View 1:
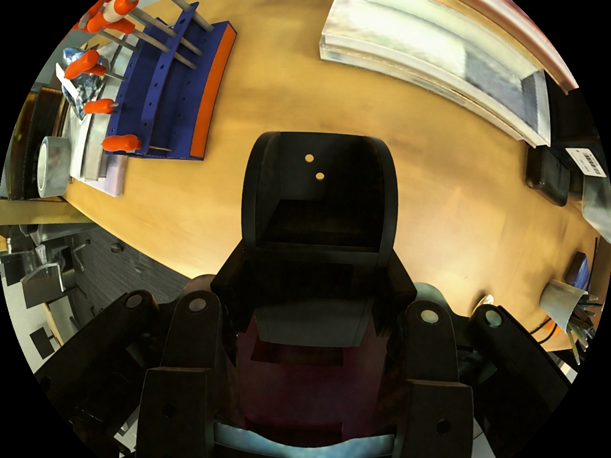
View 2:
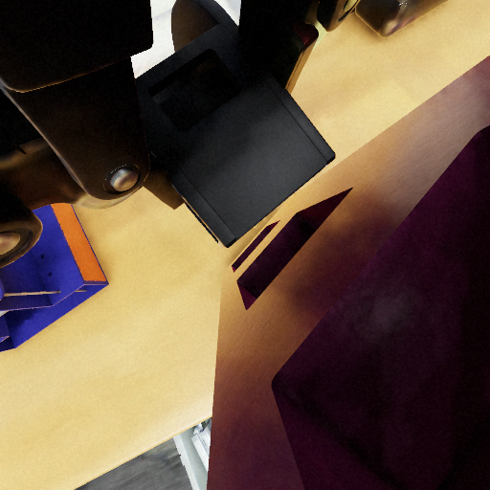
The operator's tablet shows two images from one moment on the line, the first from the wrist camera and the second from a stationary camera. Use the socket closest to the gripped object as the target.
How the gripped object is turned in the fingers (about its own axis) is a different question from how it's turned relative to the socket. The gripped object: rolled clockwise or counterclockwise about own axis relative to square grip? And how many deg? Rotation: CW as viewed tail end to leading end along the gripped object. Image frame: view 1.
1° counterclockwise
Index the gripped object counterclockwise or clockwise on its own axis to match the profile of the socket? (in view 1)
clockwise
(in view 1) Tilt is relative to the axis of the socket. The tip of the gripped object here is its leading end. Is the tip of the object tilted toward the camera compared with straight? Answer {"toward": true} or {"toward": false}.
{"toward": false}
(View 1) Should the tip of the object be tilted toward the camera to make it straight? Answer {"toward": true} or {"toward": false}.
{"toward": true}
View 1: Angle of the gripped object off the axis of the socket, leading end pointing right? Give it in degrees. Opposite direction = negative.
-8
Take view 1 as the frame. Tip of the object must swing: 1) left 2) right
2
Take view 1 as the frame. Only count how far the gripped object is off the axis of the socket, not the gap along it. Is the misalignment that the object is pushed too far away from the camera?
Yes
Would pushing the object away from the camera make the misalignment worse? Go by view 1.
Yes
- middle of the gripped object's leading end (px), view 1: (312, 309)
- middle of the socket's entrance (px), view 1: (300, 327)
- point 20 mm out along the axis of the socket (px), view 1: (295, 303)
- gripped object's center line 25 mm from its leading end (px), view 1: (314, 272)
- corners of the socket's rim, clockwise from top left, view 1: (269, 297), (342, 297), (344, 365), (249, 360)
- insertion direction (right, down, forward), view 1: [0.11, 0.89, 0.45]
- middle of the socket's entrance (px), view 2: (279, 246)
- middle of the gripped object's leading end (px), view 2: (266, 214)
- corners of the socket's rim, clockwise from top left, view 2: (296, 212), (354, 186), (246, 311), (236, 280)
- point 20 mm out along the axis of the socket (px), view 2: (241, 211)
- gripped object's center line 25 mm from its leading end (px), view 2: (227, 165)
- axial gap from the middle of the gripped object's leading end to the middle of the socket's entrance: 11.8 mm
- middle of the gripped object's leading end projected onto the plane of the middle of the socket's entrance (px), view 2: (288, 233)
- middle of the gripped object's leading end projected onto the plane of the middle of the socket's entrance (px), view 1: (314, 323)
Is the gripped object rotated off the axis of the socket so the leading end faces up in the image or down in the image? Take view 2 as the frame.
down
